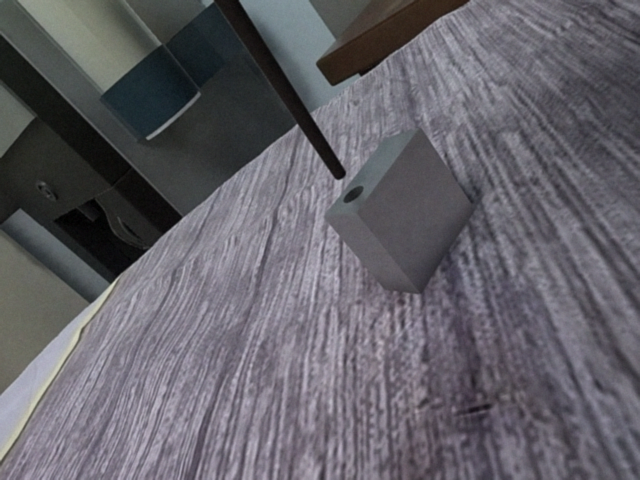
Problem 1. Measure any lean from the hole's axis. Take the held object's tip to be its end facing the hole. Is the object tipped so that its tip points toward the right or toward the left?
Its tip points toward the left.
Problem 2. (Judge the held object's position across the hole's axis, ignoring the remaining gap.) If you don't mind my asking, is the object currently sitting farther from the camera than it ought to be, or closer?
farther
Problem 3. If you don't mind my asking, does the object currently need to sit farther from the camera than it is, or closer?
closer
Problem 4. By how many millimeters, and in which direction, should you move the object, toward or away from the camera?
3 mm toward the camera
